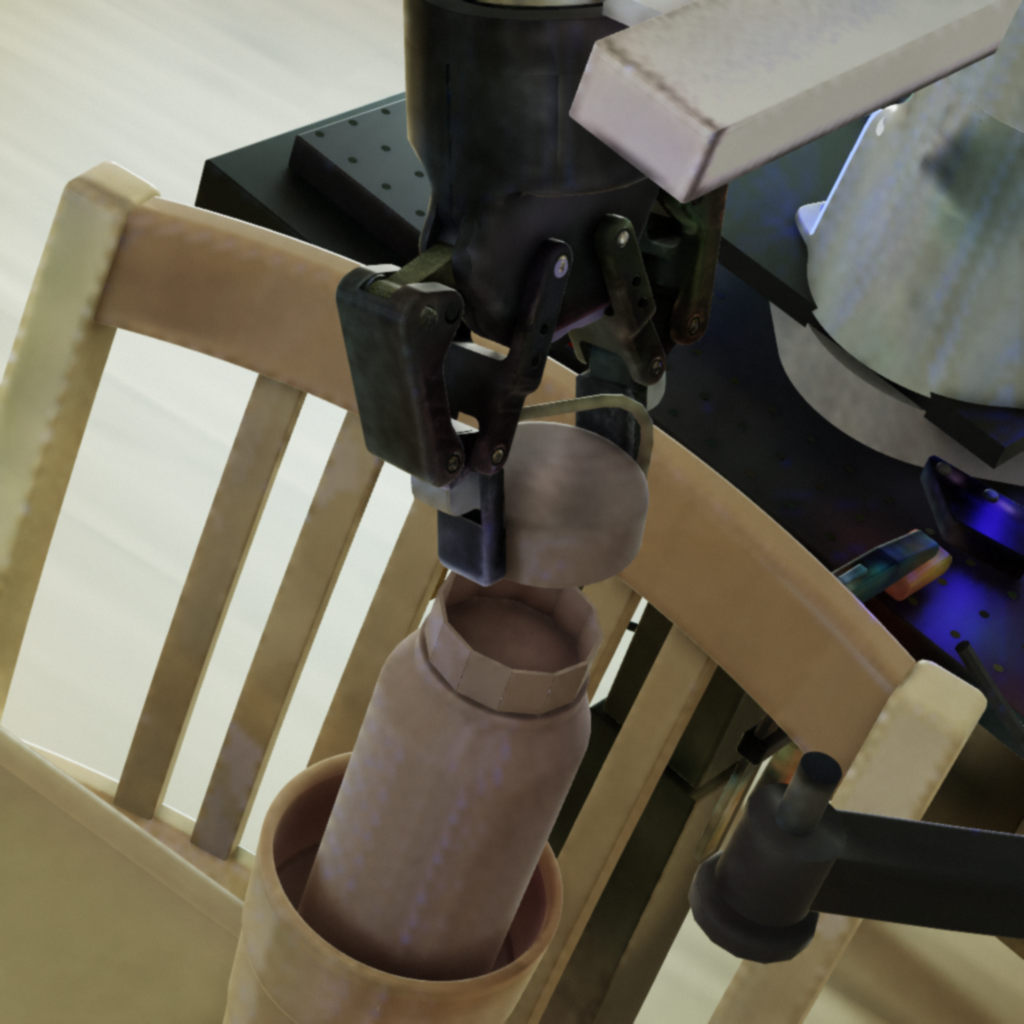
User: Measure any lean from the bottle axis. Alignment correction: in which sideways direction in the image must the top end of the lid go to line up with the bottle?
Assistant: Right

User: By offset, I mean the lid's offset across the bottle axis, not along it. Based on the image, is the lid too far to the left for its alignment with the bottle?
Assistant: Yes

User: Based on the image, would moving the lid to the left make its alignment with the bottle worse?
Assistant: Yes

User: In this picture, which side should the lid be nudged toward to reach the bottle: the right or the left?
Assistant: It should be nudged toward the right.

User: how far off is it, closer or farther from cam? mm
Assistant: closer, 2 mm

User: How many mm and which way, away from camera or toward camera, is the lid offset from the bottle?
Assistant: 2 mm toward the camera.

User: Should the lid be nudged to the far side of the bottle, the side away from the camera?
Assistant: Yes
